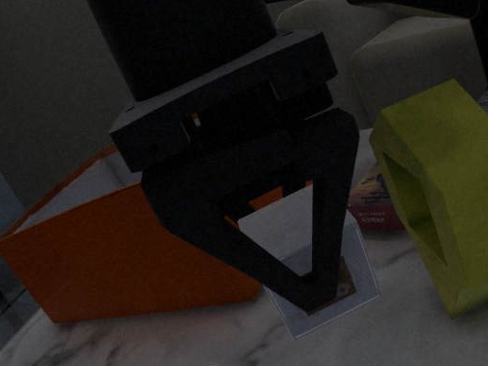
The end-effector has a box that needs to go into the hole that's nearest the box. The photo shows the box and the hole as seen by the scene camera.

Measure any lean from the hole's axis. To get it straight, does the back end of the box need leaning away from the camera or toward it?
Away from the camera
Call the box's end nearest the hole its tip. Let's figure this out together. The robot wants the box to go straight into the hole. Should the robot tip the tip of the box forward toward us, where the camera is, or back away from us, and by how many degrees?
Forward toward us, 4.1 degrees.
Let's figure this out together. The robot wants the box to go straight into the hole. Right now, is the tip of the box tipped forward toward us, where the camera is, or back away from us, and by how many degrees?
Back away from us, 4.1 degrees.
